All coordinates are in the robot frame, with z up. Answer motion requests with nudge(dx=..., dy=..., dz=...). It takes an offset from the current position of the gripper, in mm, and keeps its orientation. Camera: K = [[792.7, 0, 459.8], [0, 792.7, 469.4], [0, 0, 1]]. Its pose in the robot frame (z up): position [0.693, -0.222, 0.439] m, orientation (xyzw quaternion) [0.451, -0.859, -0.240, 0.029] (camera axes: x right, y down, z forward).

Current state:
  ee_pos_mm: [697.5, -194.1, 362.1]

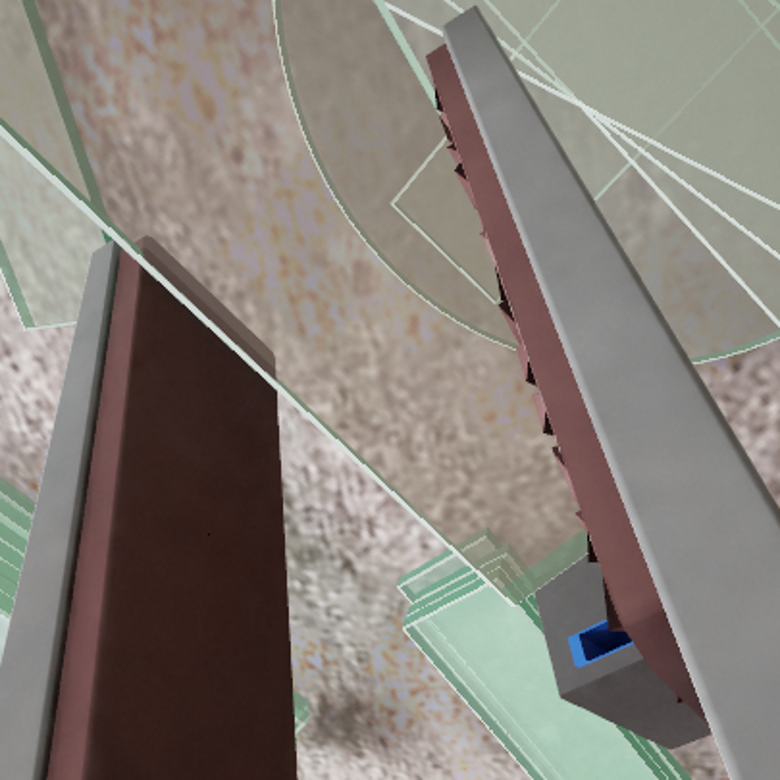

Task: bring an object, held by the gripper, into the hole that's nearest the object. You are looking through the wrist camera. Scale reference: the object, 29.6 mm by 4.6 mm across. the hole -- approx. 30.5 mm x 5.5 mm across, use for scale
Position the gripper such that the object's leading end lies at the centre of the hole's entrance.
nudge(dx=-21.1, dy=-1.5, dz=-5.6)
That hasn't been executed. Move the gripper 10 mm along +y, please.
nudge(dx=0.0, dy=10.0, dz=0.0)
